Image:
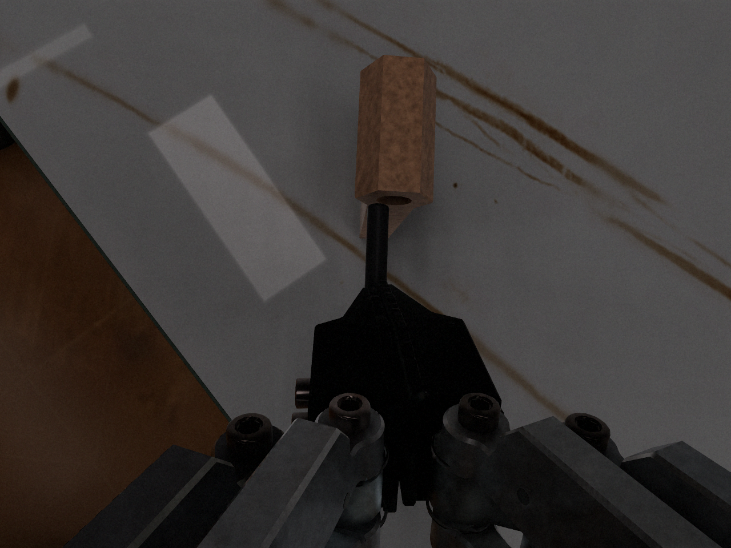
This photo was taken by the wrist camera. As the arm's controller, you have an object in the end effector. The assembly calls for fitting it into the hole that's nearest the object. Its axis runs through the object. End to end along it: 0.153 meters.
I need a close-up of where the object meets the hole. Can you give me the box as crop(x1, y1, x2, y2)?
crop(330, 160, 490, 320)
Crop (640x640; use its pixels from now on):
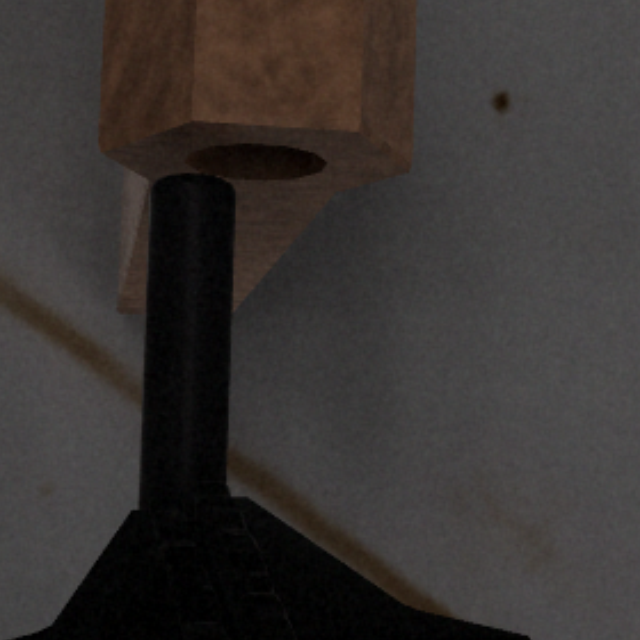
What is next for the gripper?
Shift the object 0.4 cm to the right and 0.3 cm further from the camera. Then guide it straight in.
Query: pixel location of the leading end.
(193, 180)
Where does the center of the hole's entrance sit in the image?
(255, 162)
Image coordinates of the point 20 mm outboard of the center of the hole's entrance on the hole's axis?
(244, 454)
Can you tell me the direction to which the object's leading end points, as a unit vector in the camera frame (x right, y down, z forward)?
[0.04, -0.99, 0.10]
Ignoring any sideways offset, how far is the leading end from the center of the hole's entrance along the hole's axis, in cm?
0.2 cm
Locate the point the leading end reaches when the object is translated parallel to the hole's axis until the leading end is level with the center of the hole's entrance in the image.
(194, 148)
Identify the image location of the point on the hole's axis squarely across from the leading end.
(254, 194)
